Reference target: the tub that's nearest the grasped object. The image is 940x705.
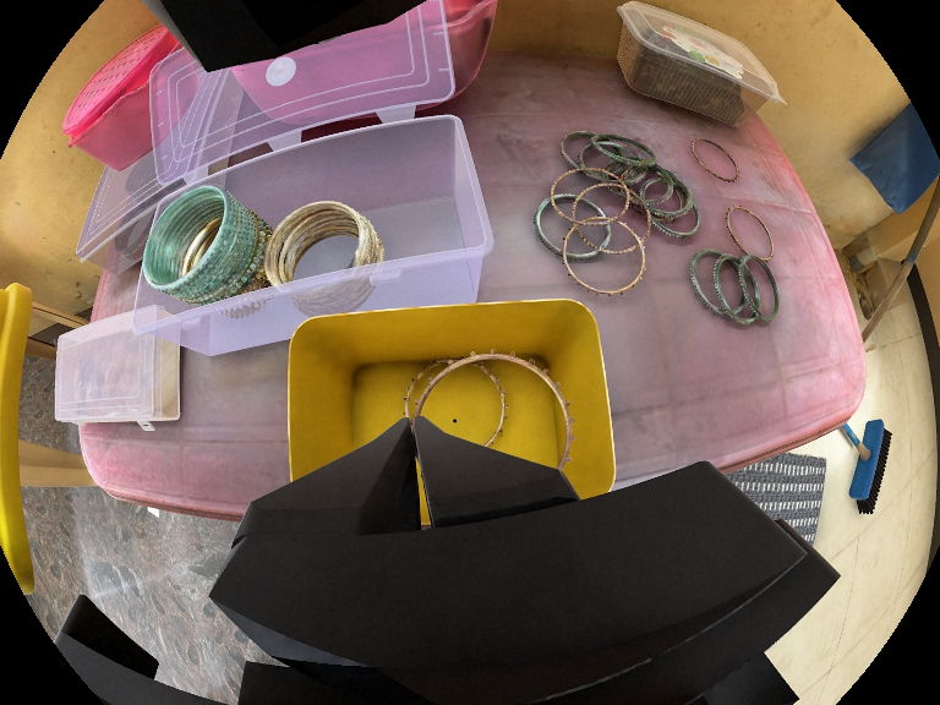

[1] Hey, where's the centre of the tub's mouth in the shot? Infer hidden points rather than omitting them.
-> [443, 411]
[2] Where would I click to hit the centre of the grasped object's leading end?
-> [491, 433]
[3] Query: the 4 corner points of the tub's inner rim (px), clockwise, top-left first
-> [294, 322], [590, 299], [614, 500], [296, 516]
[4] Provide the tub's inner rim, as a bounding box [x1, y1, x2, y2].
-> [294, 299, 614, 516]
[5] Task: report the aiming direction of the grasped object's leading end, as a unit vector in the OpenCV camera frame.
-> [0.07, 0.14, 0.99]
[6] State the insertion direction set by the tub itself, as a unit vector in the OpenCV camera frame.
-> [0.01, 0.24, 0.97]
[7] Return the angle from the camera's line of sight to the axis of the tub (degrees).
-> 6.3°
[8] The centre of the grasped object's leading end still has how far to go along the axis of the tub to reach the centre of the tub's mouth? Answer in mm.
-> Hard to tell when looking along the axis: about 0 to 12 mm. A look from the side would settle it.
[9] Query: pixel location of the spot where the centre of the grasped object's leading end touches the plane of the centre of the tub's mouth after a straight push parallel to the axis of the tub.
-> [490, 433]
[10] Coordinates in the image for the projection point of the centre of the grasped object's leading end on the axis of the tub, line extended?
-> [441, 410]
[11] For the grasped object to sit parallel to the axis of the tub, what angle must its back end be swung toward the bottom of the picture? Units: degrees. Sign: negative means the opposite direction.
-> -5.9
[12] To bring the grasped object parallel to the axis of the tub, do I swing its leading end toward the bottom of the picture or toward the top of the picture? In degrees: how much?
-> Down, 5.9°
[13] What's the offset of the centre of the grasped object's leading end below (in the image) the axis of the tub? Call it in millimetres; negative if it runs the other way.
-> 8.1
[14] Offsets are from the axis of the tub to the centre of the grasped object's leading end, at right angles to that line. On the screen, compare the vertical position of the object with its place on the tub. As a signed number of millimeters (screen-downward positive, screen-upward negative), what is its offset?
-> +8.1 mm
